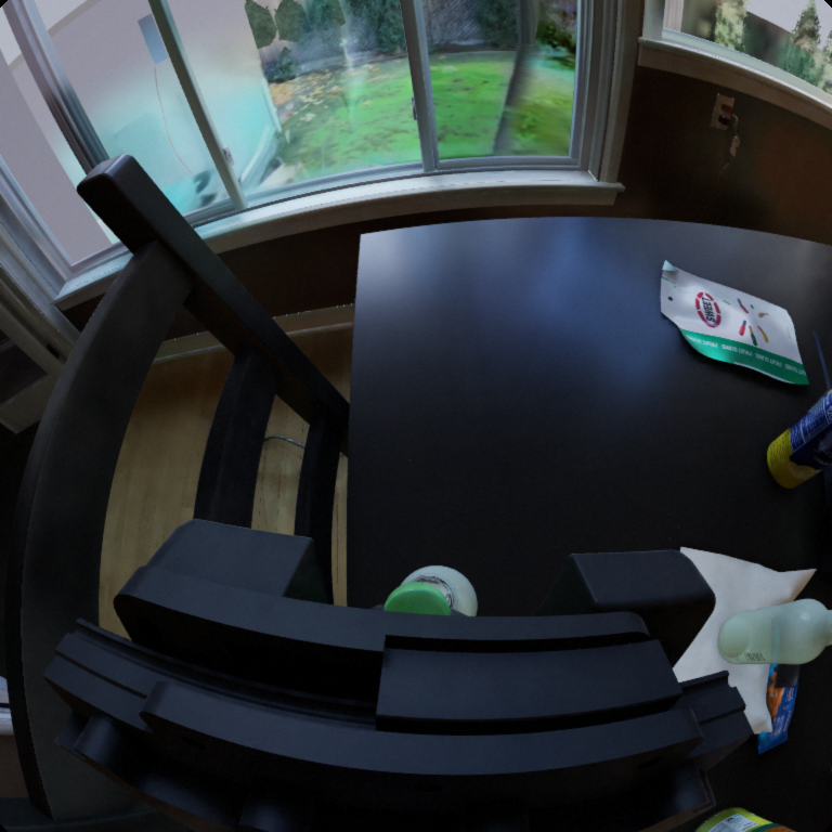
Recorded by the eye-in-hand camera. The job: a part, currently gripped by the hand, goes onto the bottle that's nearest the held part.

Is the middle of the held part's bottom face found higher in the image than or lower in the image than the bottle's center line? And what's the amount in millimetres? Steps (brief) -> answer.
Leading end at (416, 613), bottle at (425, 598)
Gap along the axis ≈ 8.5 mm
Pushed straight on, it lands at (418, 613)
Its miss has a component of 14.9 px down in the image
Scale that way ≈ 2.34 px/mm
Offset = 14.9 / 2.34 = 6.4 mm
Answer: Lower, 6.4 mm
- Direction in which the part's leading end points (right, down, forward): [-0.01, 0.29, 0.96]
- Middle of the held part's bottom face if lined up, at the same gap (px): (423, 597)
